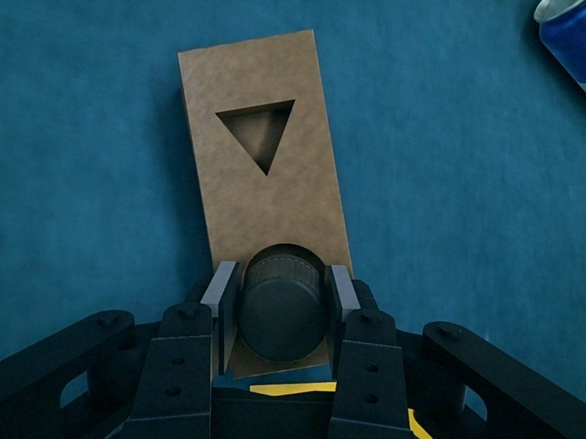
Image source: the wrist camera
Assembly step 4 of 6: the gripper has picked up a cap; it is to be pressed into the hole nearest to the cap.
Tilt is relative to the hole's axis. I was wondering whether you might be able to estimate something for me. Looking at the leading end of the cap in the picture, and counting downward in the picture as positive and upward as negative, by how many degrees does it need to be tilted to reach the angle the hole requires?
+14°

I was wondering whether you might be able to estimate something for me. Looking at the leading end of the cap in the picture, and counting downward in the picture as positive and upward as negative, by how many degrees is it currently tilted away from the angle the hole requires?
-14°

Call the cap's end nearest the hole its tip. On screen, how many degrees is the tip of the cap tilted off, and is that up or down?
14°, up
